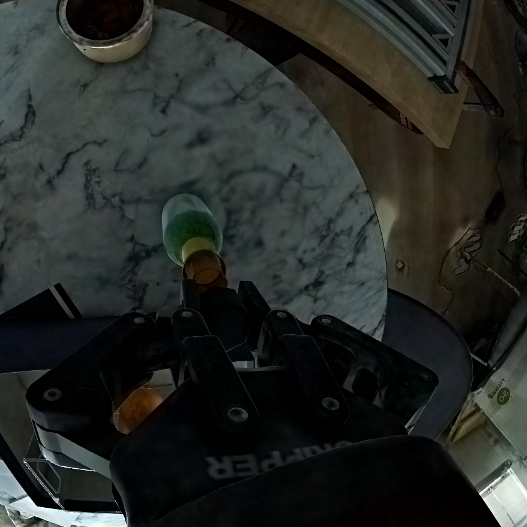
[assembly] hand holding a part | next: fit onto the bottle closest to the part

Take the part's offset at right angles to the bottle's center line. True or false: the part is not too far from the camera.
False

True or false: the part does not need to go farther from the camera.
True
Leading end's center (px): (217, 307)
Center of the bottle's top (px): (209, 285)
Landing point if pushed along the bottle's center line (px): (211, 291)
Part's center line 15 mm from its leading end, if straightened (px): (222, 323)
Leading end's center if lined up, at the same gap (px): (214, 301)
